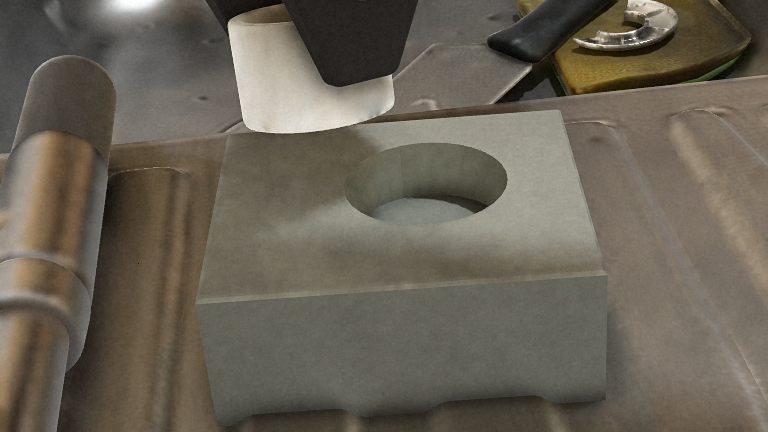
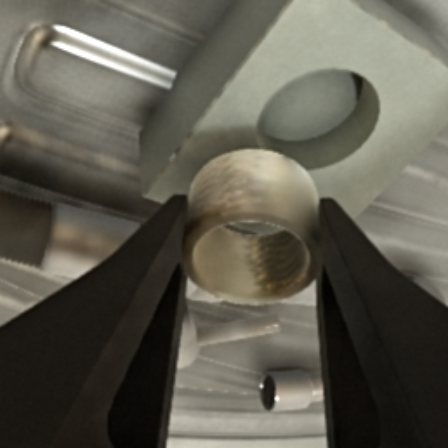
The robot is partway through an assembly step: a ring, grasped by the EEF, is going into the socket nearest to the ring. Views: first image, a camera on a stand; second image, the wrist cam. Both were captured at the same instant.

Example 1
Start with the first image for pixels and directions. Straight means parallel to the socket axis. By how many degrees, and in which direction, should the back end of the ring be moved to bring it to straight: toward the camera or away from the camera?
14°, toward the camera
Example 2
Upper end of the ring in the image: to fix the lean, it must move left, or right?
right
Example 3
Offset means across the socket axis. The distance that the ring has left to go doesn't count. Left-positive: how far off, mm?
19.0 mm
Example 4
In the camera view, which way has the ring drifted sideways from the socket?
To the left
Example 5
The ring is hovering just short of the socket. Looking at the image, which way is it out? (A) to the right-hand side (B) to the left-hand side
B
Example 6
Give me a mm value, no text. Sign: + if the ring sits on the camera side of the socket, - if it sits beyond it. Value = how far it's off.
-9.8
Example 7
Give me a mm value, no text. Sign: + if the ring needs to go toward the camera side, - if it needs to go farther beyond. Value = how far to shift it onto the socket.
9.8
